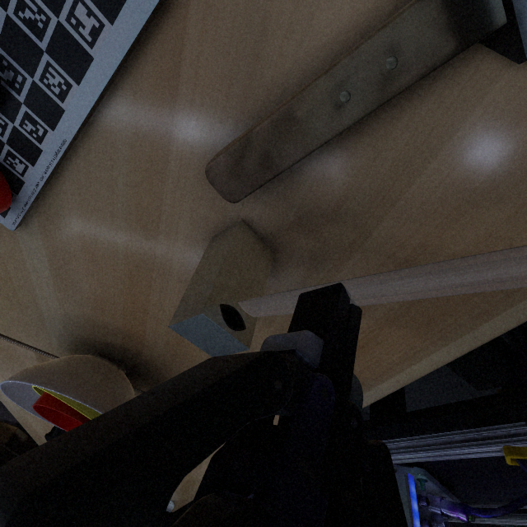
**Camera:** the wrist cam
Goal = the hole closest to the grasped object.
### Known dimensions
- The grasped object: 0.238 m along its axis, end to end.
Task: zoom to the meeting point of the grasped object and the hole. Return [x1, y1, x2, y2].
[200, 260, 300, 360]
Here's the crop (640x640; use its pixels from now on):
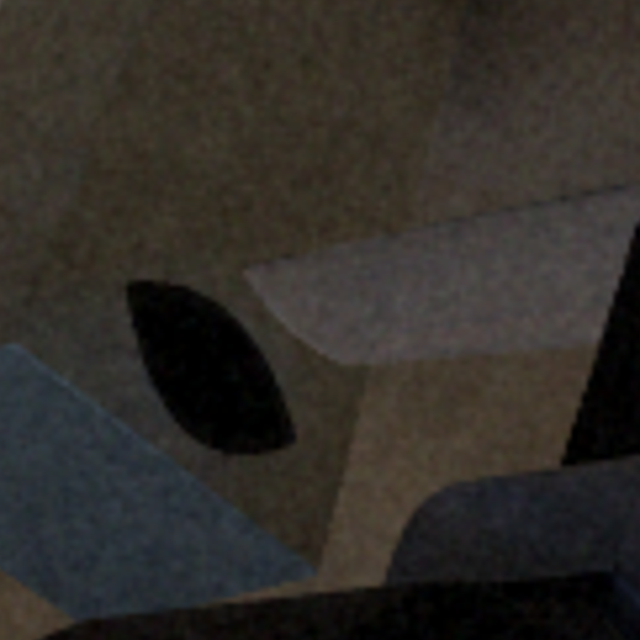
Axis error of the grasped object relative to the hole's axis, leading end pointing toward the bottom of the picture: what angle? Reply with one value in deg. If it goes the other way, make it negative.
-7
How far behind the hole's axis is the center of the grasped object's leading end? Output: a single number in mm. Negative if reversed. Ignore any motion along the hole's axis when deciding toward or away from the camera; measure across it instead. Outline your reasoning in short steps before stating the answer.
Leading end at (293, 318), hole at (210, 372)
Gap along the axis ≈ 3.2 mm
Pushed straight in, it lands at (267, 327)
Its miss has a component of 67.9 px away from the viewer
Scale that way ≈ 8.03 px/mm
Offset = 67.9 / 8.03 = 8.5 mm
So: 8.5
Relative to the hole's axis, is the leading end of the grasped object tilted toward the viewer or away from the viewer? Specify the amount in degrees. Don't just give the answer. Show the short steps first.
If it were straight, the grasped object would be seen about 49° from end-on
It's seen about 39° from end-on
Its tail end leans 49 - 39 = 10° toward the viewer, so its leading end points away from the viewer
So: 10 degrees away
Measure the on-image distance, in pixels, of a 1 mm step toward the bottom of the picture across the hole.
12.0
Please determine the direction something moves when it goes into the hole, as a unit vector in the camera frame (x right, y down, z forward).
[-0.75, 0.34, 0.57]
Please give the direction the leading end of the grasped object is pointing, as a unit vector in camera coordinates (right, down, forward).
[-0.67, 0.20, 0.72]
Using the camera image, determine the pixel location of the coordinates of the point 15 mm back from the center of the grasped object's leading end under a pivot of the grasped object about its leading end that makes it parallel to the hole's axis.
(423, 271)
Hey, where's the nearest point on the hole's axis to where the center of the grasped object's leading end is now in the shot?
(237, 363)
